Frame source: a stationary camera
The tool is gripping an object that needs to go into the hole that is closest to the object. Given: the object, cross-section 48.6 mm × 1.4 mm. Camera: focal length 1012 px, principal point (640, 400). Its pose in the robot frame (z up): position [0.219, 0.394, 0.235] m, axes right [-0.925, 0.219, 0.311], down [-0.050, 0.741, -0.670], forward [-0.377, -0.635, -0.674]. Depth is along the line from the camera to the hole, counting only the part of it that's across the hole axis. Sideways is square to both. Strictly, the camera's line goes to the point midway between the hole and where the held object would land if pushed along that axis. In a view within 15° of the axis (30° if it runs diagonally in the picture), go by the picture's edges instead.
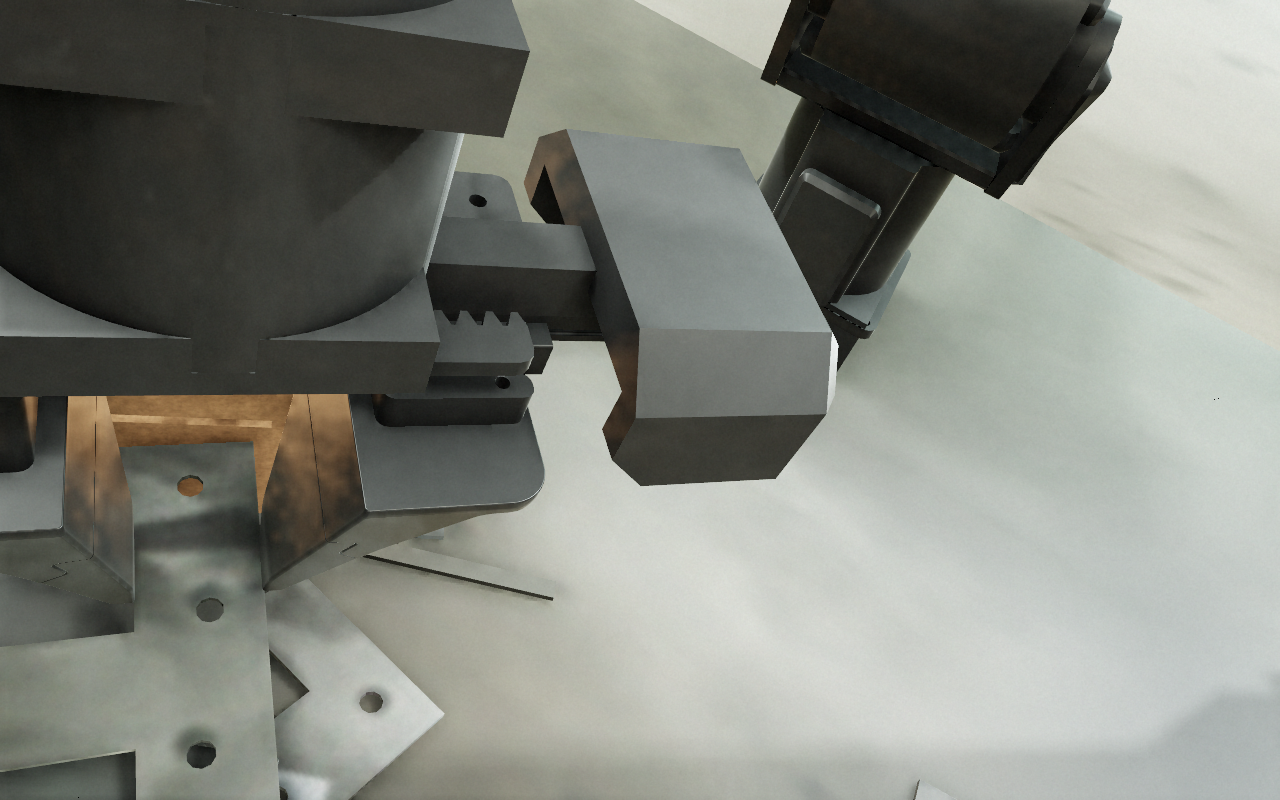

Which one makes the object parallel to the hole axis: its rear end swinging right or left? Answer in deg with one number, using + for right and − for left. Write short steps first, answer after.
Leading end at (127, 448)
50 mm back along its center line: (130, 685)
If it were straight, that would be at (98, 667)
The difference has a component of 33.6 px right
At about 6.22 px/mm, that's 33.6 / 6.22 = 5.4 mm
Its rear end leans asin(5.4 / 50) = 6° that way, so its leading end points left
Answer: -6
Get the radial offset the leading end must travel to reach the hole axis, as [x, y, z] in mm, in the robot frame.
[-3.2, 0.0, 2.0]
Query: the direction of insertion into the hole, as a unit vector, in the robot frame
[0.00, -1.00, 0.00]
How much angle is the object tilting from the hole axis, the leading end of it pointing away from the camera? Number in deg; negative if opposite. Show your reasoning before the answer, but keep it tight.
Leading end at (127, 448)
50 mm back along its center line: (130, 685)
If it were straight, that would be at (98, 667)
The difference has a component of 23.6 px farther from the camera
At about 2.74 px/mm, that's 23.6 / 2.74 = 8.6 mm
Its rear end leans asin(8.6 / 50) = 10° that way, so its leading end points closer to the camera
Answer: -10
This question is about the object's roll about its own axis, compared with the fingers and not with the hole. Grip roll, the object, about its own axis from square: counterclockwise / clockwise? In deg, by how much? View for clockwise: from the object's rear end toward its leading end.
Counterclockwise, 1 degree
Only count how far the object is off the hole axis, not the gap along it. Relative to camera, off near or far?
Far
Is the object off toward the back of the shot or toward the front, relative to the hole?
Toward the back
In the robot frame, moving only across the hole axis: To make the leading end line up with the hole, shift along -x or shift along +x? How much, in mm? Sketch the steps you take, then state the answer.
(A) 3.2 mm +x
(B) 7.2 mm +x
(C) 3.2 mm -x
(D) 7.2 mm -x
Move right ≈ 3.0 mm, along [-1.00, 0.00, -0.09]
Move farther from the camera ≈ -2.3 mm, along [0.09, 0.00, -1.00]
x: 3.0 × -1.0 + -2.3 × 0.09 = -3.2 mm
Answer: C
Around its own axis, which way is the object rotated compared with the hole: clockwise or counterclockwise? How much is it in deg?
Counterclockwise, 1 degree
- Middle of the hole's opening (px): (147, 419)
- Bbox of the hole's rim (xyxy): [10, 410, 272, 427]
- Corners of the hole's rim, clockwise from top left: (10, 410), (272, 420), (271, 427), (12, 417)
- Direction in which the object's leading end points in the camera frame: [-0.24, -0.85, 0.46]
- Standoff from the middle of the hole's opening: 6.4 mm
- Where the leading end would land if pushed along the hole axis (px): (131, 424)
